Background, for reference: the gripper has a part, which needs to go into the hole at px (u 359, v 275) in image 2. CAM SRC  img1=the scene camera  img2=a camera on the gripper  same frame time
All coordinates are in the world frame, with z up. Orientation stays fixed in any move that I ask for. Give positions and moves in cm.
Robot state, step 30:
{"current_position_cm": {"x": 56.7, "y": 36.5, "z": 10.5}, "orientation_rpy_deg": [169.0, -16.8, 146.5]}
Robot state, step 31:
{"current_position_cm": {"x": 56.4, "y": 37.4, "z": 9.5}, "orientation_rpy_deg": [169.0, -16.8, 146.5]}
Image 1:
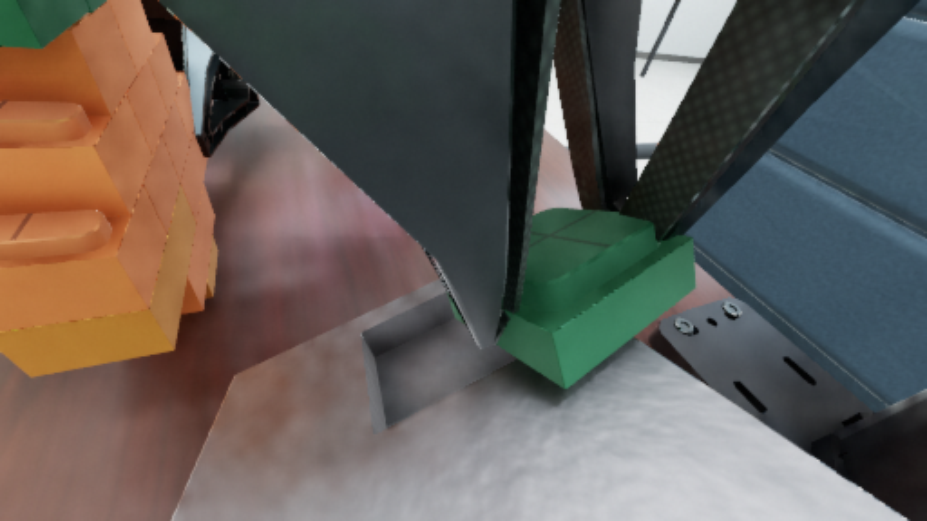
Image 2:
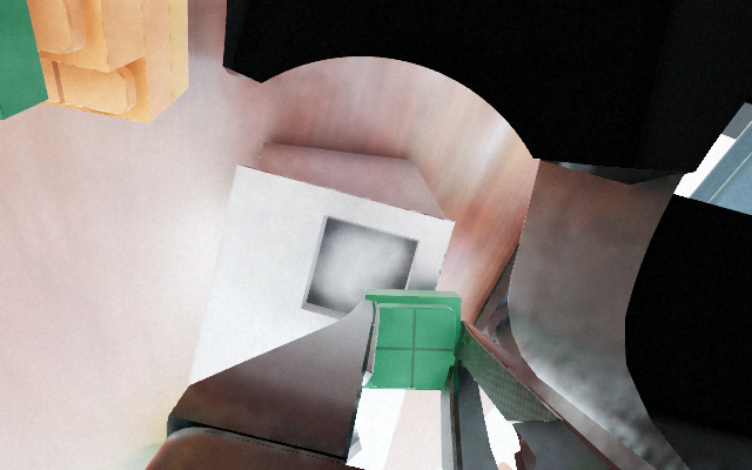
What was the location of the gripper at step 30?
{"x": 56.7, "y": 36.5, "z": 10.5}

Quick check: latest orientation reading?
[169.0, -16.8, 146.5]

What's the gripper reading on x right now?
56.4
